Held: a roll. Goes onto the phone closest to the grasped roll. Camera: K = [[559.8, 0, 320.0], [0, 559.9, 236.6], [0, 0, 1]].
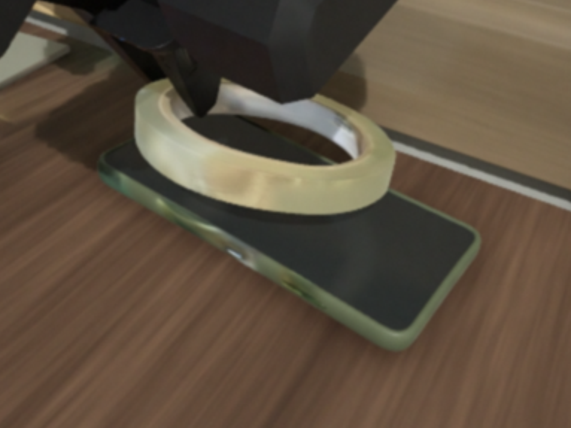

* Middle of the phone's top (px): (284, 193)
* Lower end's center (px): (267, 152)
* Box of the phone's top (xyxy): [88, 97, 490, 344]
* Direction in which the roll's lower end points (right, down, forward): [-0.21, 0.83, 0.51]
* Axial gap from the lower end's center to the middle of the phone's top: 24 mm
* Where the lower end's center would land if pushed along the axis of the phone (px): (266, 198)
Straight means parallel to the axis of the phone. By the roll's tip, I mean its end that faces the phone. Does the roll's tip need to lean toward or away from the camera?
It needs to lean away from the camera.
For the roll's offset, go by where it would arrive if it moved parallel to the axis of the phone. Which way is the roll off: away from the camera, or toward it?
toward
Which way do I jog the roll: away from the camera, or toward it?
away
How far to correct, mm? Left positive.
-8 mm
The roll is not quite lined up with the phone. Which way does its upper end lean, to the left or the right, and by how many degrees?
To the right, 8°
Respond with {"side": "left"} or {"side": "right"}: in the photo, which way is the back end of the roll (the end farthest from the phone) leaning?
{"side": "right"}
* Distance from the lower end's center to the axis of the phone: 9 mm
